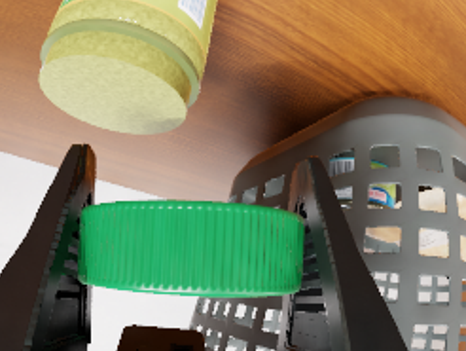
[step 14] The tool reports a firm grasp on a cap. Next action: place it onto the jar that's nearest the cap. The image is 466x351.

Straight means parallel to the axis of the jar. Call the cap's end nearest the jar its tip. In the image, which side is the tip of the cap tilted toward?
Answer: Left
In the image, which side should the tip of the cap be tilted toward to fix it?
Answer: Right
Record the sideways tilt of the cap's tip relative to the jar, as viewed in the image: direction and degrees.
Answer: Left, 9°
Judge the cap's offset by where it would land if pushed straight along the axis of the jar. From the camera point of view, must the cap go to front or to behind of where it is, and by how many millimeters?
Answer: To behind, 20 mm
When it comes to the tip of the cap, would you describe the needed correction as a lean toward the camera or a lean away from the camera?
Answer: Away
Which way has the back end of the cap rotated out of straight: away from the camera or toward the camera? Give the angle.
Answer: Away from the camera, 3°
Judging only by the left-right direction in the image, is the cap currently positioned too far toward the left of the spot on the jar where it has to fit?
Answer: No
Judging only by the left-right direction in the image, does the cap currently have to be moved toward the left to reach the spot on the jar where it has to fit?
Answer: Yes
